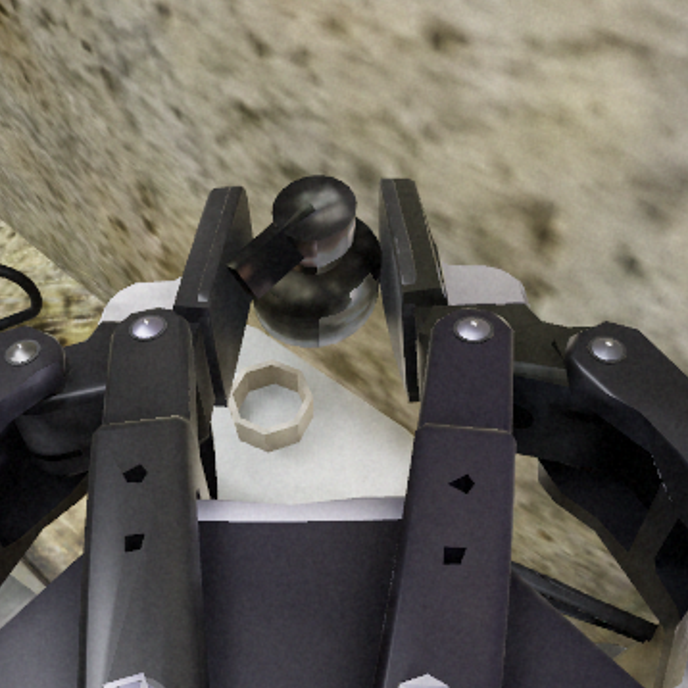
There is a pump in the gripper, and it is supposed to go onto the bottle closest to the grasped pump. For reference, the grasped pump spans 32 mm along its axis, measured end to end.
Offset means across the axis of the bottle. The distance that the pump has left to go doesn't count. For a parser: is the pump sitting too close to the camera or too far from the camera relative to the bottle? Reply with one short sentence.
It is too far from the camera.

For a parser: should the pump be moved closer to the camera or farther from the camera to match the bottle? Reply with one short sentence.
It should be moved closer to the camera.

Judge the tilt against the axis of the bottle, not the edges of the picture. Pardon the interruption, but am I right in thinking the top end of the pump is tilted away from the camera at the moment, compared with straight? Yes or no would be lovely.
No

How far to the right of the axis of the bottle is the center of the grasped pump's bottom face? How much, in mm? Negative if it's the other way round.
+11.8

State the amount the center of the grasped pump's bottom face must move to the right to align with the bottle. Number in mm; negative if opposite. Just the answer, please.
-11.8

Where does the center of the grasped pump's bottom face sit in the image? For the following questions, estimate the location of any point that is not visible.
(315, 294)

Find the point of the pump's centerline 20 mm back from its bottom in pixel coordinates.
(314, 240)

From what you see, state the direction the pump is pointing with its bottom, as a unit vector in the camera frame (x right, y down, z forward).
[0.00, 0.46, 0.89]

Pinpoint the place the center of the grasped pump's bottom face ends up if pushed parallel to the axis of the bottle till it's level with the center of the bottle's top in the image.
(318, 370)

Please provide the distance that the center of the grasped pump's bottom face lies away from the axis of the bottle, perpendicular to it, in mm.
13.0
